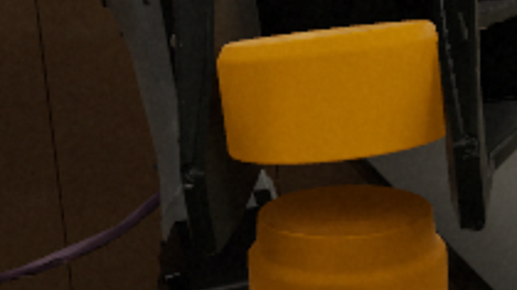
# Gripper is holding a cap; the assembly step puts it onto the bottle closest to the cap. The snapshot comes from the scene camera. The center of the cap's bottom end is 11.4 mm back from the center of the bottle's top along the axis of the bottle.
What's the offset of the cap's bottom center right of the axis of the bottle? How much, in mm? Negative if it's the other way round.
0
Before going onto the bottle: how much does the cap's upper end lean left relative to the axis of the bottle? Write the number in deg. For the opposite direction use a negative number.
3
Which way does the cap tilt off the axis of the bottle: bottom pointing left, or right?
Right
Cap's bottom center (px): (339, 140)
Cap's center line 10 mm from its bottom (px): (331, 73)
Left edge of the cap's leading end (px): (229, 152)
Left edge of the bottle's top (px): (256, 211)
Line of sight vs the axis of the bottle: 73 degrees
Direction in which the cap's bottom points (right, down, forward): [0.12, 0.98, 0.13]
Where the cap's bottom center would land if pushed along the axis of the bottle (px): (343, 213)
